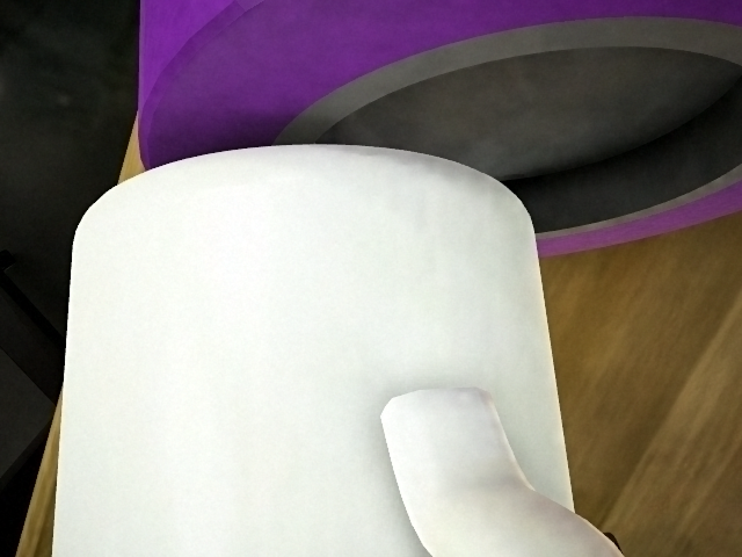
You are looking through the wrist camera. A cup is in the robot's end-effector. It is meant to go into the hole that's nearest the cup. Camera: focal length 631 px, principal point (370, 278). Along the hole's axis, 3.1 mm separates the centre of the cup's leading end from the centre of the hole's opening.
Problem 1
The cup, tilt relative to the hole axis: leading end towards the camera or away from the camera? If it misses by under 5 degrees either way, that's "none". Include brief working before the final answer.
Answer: If it were straight, the cup would be seen about 71° from end-on
It's seen about 72° from end-on
Its tail end leans 72 - 71 = 1° away from the camera, so its leading end points towards the camera
Answer: none
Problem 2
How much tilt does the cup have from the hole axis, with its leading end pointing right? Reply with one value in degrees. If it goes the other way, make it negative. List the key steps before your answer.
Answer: Leading end at (313, 216)
30 mm back along its center line: (322, 411)
If it were straight, that would be at (322, 411)
The difference has a component of 1.2 px left
At about 6.75 px/mm, that's 1.2 / 6.75 = 0.2 mm
Its tail end leans asin(0.2 / 30) = 0° that way
Answer: 0
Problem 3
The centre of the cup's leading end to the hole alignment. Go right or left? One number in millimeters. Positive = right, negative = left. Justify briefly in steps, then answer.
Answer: Leading end at (313, 216), hole at (524, 174)
Gap along the axis ≈ 3.1 mm
Pushed straight in, it lands at (312, 197)
Its miss has a component of 213.4 px left
Scale that way ≈ 6.45 px/mm
Offset = 213.4 / 6.45 = 33.1 mm
Answer: +33.1
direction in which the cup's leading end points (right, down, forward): [-0.06, -0.98, 0.21]
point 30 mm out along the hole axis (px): (550, 372)
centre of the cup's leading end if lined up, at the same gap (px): (526, 193)
